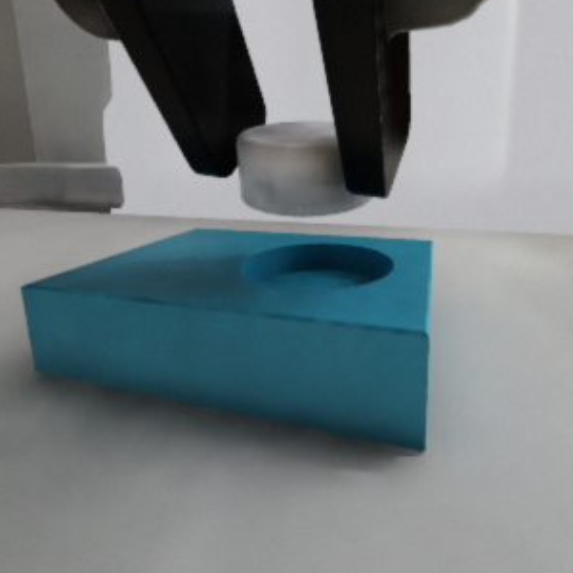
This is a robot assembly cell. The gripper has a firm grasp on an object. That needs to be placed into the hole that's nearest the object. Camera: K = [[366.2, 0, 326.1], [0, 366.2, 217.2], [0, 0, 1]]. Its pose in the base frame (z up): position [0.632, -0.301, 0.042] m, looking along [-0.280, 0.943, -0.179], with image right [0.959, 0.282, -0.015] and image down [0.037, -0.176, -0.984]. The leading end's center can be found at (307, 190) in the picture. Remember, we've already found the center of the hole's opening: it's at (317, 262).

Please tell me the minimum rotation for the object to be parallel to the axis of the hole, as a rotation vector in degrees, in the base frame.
[-13, -4, 0]

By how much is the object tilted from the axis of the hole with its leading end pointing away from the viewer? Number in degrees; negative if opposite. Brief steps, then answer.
If it were straight, the object would be seen about 84° from end-on
It's seen about 70° from end-on
Its top leans 84 - 70 = 14° toward the viewer, so its leading end points away from the viewer
So: 14

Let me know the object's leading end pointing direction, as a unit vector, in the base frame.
[-0.07, 0.23, -0.97]

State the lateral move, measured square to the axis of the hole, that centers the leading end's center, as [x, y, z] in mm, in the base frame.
[1.7, 0.5, 0.0]

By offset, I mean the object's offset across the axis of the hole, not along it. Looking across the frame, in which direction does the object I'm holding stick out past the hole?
To the left.

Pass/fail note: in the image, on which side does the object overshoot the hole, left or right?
Left

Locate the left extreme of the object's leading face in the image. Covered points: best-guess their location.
(241, 191)

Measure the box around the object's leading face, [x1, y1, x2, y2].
[240, 171, 374, 216]

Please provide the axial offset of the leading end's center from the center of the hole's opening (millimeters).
15.9

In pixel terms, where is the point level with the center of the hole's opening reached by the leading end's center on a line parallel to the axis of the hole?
(309, 262)

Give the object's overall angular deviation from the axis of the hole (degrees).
14
